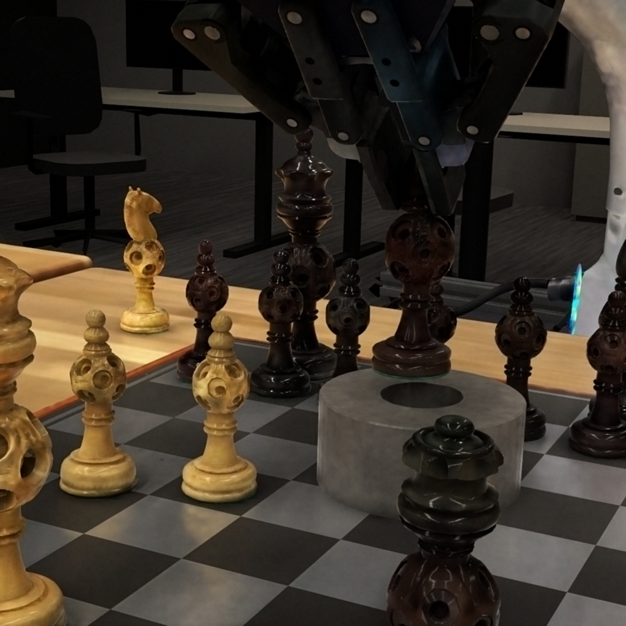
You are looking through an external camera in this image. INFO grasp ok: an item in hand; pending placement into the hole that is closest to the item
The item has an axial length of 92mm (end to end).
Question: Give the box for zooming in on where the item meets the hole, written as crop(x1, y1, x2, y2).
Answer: crop(210, 180, 530, 500)
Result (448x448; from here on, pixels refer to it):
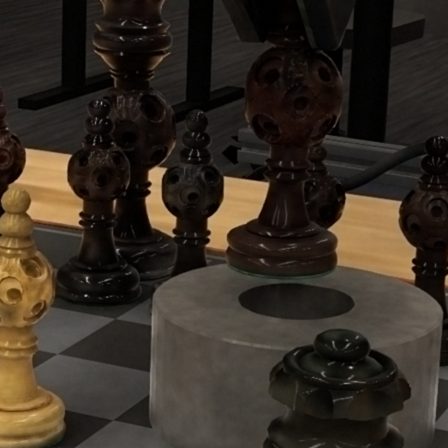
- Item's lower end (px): [280, 267]
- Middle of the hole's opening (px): [296, 301]
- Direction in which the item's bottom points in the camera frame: [-0.05, 0.98, 0.17]
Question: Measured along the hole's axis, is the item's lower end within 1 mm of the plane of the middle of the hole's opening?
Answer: No
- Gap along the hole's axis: 9 mm
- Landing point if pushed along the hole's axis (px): [278, 299]
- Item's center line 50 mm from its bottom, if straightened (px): [288, 87]
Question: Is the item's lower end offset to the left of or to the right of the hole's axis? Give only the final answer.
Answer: Left
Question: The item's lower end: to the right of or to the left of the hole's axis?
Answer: Left
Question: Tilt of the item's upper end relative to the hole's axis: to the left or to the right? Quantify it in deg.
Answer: Right, 1°
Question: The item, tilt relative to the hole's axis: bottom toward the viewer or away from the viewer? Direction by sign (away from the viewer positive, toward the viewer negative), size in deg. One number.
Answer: -4
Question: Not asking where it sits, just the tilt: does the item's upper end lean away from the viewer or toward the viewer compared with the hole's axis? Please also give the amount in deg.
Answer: Away, 4°
